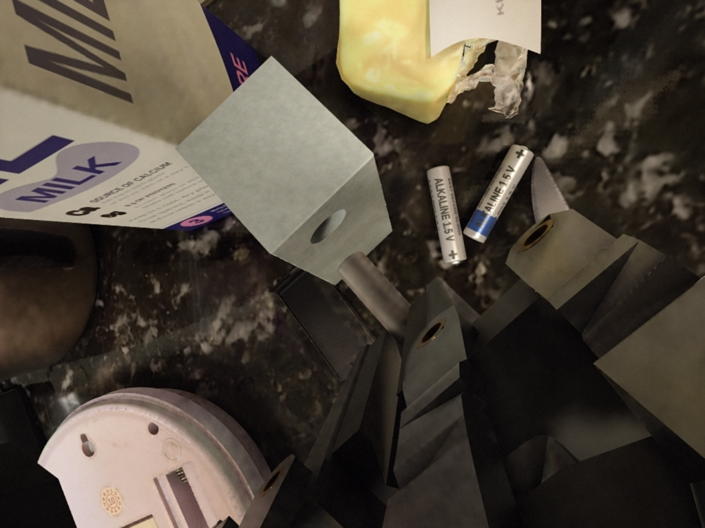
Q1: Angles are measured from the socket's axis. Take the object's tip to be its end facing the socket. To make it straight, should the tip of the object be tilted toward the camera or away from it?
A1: The tip should be tilted 6° toward the camera.
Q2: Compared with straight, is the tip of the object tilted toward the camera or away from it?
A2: The tip is tilted 6° away from the camera.
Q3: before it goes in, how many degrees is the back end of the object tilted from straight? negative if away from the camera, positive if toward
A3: +6°
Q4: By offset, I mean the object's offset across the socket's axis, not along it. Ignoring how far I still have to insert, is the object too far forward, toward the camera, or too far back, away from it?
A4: It's too far back.
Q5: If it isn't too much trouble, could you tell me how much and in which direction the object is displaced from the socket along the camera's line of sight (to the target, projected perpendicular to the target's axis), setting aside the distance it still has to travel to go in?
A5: 2.8 mm away from the camera
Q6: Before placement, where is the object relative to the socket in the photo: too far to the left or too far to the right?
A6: It's too far to the left.
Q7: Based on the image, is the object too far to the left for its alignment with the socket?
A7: Yes
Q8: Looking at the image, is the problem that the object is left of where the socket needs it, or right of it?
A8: It's left of it.
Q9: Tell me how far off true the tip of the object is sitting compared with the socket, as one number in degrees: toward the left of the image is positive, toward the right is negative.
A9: -2°
